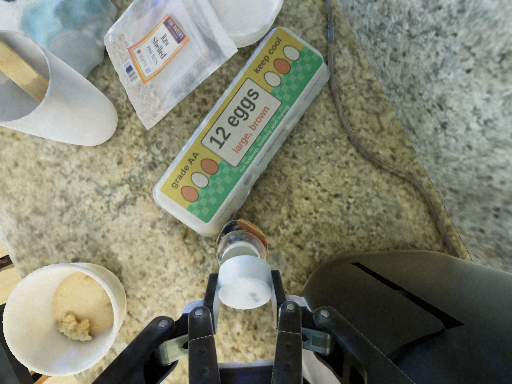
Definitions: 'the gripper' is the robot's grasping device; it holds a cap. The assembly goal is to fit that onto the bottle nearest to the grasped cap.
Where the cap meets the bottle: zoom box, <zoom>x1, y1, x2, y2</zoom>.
<zoom>200, 220, 300, 320</zoom>
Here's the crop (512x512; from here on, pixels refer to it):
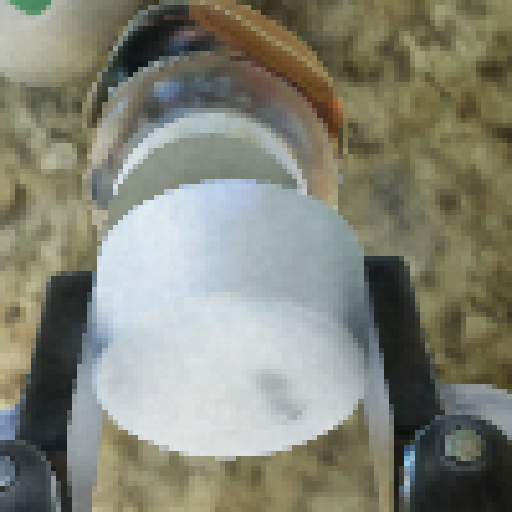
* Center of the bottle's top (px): x=207, y=240
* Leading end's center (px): x=232, y=269
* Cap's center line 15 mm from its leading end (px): x=231, y=358
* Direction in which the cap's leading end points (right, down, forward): [-0.04, -0.55, 0.83]
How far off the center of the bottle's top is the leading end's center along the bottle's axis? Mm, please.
Hard to tell from this far: about 12 to 33 mm. A closer look would settle it.
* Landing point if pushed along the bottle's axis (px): x=232, y=239
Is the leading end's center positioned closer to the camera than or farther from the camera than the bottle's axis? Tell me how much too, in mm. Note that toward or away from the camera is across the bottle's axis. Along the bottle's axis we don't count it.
Closer, 0.3 mm
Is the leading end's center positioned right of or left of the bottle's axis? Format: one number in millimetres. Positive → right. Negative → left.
+4.1
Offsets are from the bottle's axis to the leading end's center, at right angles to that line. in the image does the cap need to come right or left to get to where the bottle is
left
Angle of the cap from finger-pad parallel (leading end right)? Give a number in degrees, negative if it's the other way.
+1.3
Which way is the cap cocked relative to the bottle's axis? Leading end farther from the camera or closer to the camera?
Closer
